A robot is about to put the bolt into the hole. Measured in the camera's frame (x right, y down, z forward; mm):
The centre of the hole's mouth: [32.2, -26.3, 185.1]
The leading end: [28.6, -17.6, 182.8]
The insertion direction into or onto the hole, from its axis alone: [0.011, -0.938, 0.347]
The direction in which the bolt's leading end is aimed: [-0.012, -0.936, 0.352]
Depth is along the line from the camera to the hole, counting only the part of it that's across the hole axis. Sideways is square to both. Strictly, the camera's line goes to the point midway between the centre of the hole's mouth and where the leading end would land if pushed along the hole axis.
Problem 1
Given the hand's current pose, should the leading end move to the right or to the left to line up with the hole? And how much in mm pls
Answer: right, 3.7 mm
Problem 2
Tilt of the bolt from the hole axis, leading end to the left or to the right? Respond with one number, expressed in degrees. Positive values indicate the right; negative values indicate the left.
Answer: -1
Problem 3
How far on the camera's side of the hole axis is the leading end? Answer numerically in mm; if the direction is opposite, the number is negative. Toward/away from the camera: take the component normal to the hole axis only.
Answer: -0.2
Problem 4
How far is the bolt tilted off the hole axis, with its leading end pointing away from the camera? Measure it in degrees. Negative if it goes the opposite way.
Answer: 0
